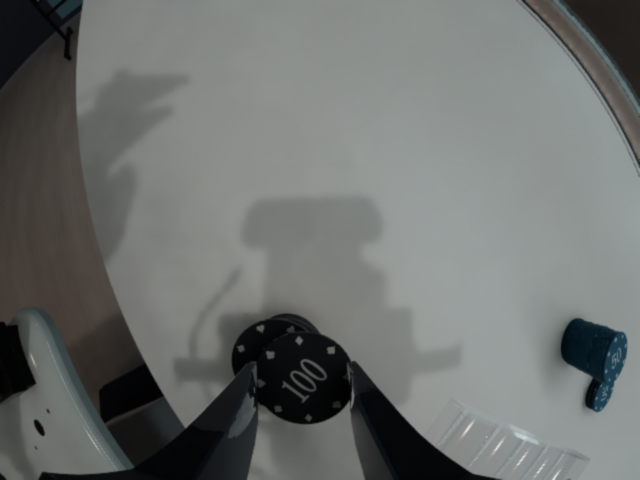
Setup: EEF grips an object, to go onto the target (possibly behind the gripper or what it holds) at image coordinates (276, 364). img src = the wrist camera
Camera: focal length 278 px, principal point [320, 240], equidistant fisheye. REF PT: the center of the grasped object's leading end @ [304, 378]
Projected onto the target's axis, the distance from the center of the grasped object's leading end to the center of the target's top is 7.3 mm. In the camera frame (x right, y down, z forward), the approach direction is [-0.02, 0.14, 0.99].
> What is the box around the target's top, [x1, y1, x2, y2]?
[231, 319, 323, 405]

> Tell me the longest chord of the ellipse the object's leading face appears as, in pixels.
99

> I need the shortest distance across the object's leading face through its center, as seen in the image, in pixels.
89

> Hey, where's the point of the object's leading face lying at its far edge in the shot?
[292, 419]

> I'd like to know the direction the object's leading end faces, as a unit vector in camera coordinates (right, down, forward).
[-0.01, 0.15, 0.99]

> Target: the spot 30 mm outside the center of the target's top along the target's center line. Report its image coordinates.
[264, 392]

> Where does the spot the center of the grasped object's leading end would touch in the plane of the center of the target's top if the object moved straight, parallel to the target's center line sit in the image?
[304, 372]
